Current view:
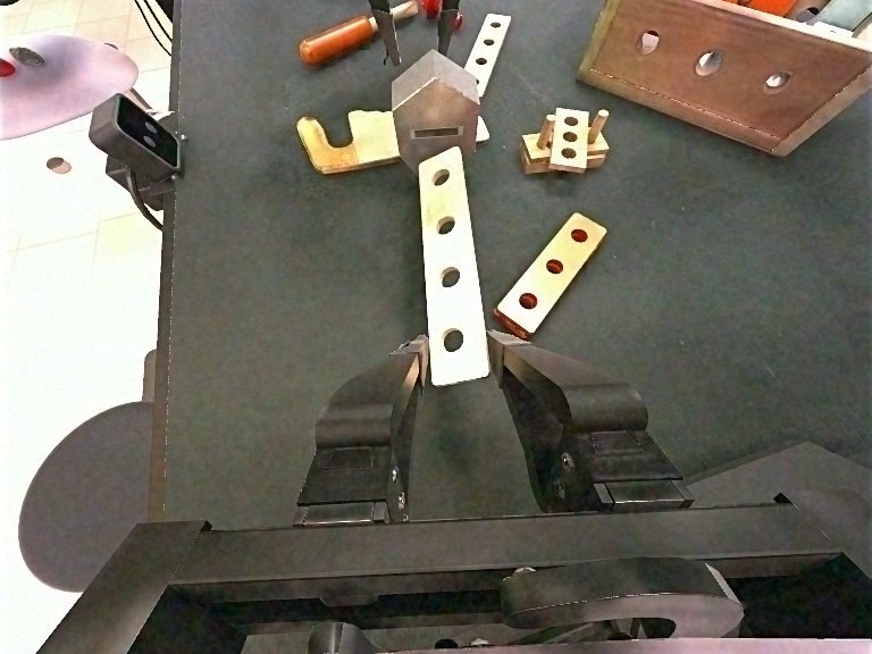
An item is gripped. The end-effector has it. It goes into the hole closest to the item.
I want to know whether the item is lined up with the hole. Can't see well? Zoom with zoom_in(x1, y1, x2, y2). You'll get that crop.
zoom_in(360, 100, 570, 310)
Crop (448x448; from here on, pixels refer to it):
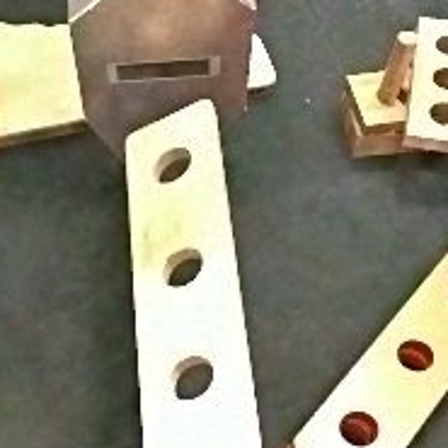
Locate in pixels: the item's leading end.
(168, 122)
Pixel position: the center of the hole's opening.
(163, 70)
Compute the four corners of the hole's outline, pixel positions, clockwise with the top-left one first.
(115, 65), (211, 58), (210, 74), (117, 81)
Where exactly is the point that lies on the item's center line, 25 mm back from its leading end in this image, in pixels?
(175, 183)
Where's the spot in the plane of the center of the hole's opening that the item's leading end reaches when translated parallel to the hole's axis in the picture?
(165, 79)
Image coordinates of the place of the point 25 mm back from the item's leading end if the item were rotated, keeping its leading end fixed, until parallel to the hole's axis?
(174, 183)
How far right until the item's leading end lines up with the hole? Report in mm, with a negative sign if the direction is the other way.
-0.2
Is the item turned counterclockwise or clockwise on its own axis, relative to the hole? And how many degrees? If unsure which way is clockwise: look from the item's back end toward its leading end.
23° counterclockwise
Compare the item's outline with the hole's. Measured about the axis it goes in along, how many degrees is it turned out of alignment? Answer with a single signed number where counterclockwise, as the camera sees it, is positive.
+23 degrees
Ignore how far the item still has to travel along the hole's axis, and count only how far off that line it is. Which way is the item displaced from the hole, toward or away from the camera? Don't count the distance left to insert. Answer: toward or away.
away
